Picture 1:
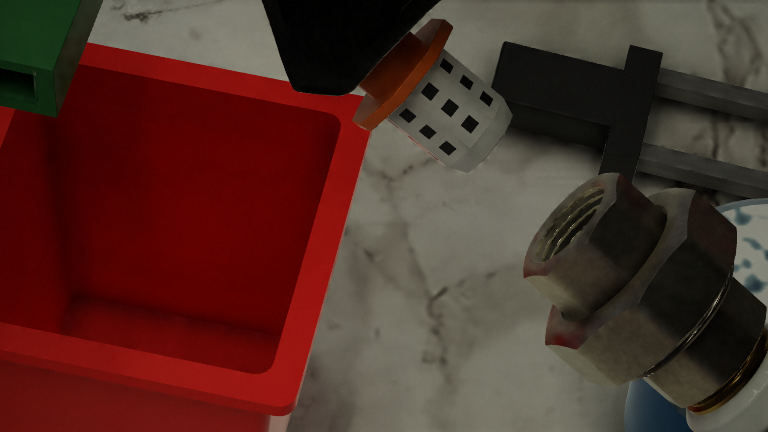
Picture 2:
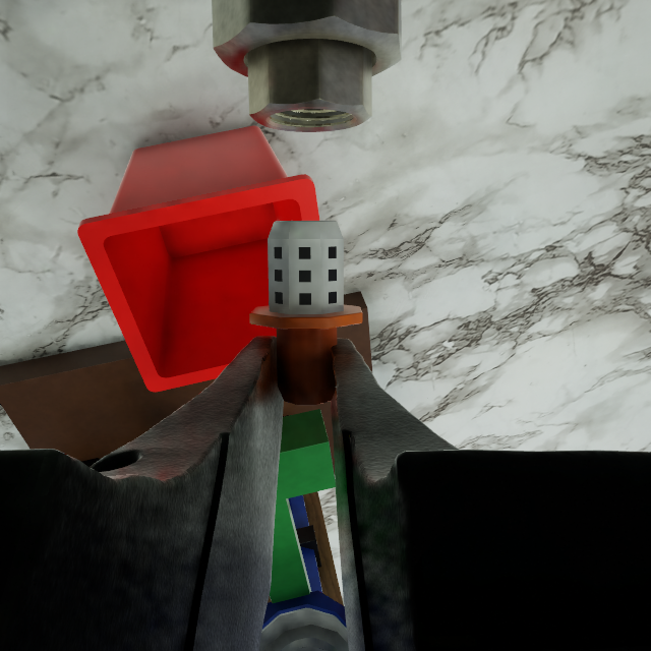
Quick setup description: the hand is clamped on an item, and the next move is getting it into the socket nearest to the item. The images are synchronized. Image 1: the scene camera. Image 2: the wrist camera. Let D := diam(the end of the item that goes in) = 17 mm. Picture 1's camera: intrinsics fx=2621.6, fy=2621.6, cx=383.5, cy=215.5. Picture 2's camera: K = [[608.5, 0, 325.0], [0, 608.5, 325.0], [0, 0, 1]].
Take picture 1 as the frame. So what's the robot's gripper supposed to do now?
Swing the item's rear end 2° to the near side, pivoting on its leading end. Shift the item 1.2 mm toward the bottom of the picture and 1.2 mm to the near side. Then push it straight in.
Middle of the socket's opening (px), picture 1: (567, 222)
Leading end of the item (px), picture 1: (487, 143)
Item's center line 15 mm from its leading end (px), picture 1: (428, 95)
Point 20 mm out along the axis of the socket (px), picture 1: (493, 157)
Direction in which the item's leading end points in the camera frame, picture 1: [0.76, 0.61, 0.21]
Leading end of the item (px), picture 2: (305, 220)
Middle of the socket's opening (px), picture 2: (311, 120)
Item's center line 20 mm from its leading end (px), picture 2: (306, 307)
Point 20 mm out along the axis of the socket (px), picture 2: (313, 210)
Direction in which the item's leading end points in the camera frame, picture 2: [-0.01, -0.99, -0.15]
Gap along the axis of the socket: 22.3 mm
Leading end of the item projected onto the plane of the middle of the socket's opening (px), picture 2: (304, 120)
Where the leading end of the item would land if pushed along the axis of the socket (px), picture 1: (570, 216)
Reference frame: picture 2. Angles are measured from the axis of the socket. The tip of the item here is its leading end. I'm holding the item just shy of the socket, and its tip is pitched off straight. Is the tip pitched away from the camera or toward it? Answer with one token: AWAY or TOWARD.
TOWARD
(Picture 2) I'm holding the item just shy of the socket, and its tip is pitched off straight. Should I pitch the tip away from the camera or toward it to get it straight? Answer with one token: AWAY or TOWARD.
AWAY
